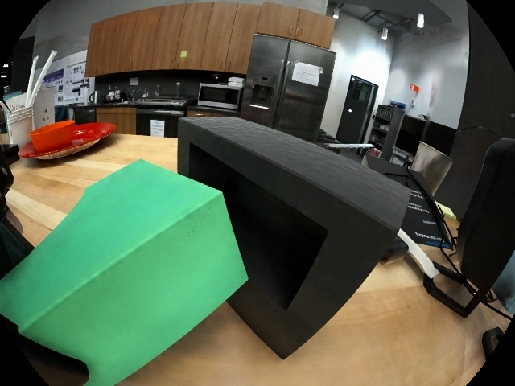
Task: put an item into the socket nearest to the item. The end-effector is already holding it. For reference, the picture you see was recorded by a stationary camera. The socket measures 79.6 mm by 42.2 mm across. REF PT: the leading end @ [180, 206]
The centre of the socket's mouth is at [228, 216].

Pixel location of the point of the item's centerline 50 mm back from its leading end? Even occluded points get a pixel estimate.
[84, 269]
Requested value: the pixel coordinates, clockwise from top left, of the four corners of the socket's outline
[189, 141], [329, 230], [285, 311], [189, 209]
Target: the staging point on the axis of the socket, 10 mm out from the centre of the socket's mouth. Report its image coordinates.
[207, 223]
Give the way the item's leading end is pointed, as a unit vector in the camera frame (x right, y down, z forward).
[0.66, -0.47, 0.59]
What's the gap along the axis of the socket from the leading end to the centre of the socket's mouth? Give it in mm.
15 mm
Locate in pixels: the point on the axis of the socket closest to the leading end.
[196, 227]
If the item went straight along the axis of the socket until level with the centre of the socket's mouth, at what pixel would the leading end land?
[209, 198]
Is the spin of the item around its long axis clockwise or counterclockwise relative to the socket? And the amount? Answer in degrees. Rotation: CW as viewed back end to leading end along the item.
Counterclockwise, 11°
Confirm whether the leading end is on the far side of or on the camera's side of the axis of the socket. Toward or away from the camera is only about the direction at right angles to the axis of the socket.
Far side
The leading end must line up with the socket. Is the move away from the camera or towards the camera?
Towards
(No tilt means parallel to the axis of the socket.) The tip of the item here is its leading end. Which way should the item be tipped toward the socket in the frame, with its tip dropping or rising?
dropping
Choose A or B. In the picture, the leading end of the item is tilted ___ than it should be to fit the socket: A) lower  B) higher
B
